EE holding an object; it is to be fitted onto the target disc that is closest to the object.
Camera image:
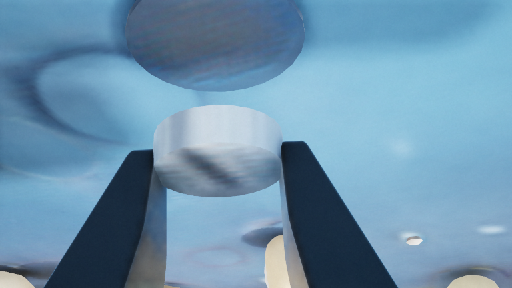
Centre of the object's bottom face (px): (218, 138)
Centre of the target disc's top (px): (216, 42)
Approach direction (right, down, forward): [-0.05, -0.88, 0.47]
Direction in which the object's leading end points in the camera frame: [-0.05, -0.89, 0.46]
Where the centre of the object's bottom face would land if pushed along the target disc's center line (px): (216, 49)
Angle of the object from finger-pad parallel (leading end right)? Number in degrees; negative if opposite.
0
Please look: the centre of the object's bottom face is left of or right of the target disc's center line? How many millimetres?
Right, 0.1 mm
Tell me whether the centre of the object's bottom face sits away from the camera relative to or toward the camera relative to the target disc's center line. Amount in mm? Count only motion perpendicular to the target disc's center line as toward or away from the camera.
Away, 1.9 mm
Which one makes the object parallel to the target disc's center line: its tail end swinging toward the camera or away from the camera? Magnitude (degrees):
Toward, 1°
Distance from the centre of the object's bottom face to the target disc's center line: 1.9 mm
